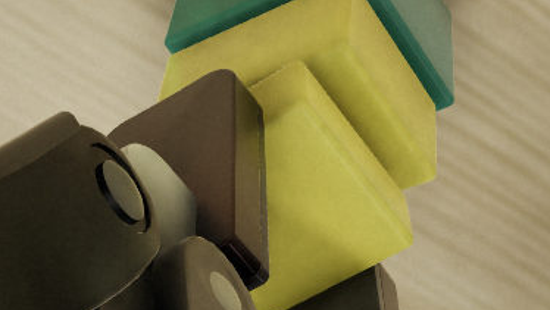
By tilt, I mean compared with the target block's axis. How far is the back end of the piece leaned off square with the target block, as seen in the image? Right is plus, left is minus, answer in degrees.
6°

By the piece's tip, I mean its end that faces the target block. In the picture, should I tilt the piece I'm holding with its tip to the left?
No

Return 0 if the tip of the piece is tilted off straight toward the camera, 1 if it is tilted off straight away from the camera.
1

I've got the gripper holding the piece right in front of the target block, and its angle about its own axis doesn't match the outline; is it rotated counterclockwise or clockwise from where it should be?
It's rotated 2° counterclockwise from where it should be.

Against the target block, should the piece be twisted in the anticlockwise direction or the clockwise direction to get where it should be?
clockwise

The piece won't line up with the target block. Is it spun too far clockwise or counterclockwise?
It's spun 2° too far counterclockwise.

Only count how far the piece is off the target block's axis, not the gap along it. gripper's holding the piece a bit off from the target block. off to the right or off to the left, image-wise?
to the left

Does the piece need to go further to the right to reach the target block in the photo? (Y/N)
Y
